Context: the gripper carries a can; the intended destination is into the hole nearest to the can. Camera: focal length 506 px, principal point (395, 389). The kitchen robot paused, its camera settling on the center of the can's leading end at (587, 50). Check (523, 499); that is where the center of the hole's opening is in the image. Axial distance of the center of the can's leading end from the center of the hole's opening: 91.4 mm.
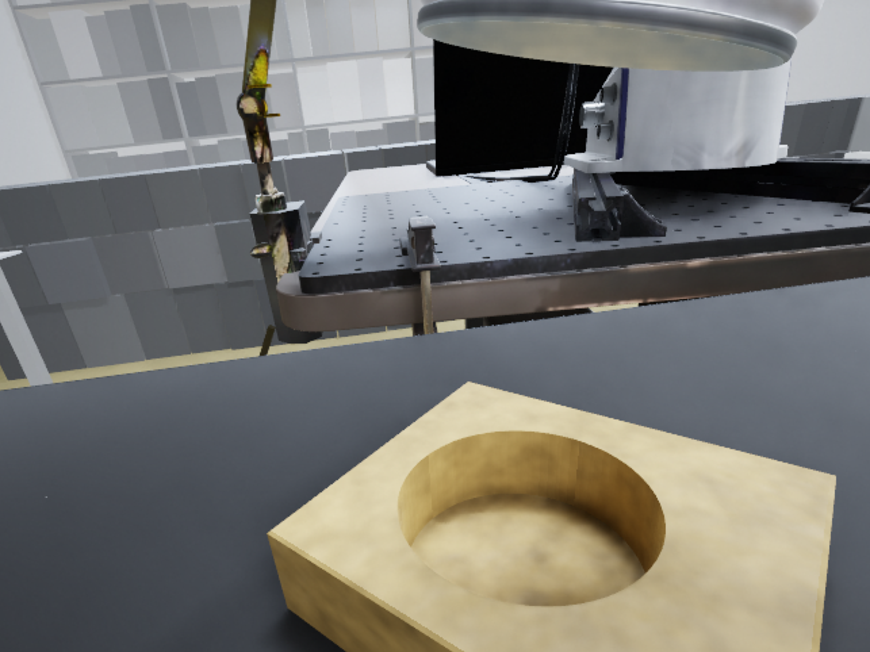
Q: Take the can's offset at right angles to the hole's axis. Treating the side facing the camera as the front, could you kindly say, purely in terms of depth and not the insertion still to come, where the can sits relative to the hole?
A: Behind it

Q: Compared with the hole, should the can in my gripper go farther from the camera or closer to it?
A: It should go closer to the camera.
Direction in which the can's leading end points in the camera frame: [-0.10, 0.86, 0.50]
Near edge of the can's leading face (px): (599, 25)
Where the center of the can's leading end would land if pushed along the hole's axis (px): (557, 482)
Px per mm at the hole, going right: 4.3

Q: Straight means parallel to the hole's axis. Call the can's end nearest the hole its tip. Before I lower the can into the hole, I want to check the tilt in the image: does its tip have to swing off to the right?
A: Yes
